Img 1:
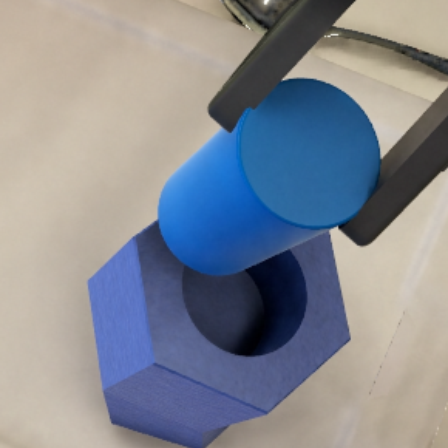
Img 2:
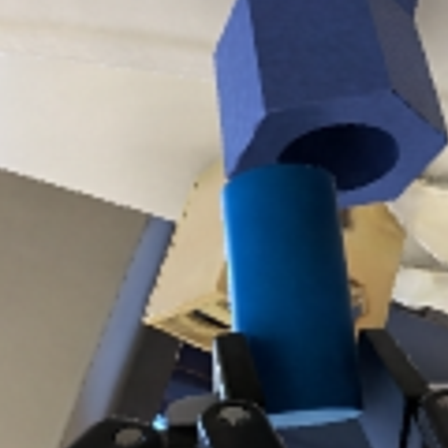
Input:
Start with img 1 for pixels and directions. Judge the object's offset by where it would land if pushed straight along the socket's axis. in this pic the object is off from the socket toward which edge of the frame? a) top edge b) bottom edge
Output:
a

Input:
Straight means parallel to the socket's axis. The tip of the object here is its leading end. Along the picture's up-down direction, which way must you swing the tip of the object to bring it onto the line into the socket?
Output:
Downward

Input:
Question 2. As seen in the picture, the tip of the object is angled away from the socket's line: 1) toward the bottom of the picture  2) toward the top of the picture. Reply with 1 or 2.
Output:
2

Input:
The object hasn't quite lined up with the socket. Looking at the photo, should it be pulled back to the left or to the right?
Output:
It should be pulled back to the right.

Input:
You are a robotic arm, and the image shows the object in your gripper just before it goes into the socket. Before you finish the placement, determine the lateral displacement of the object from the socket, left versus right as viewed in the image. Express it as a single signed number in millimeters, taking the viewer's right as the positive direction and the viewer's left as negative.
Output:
-12.5 mm

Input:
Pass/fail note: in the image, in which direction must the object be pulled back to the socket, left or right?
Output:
Right

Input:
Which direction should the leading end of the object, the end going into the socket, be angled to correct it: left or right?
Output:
left
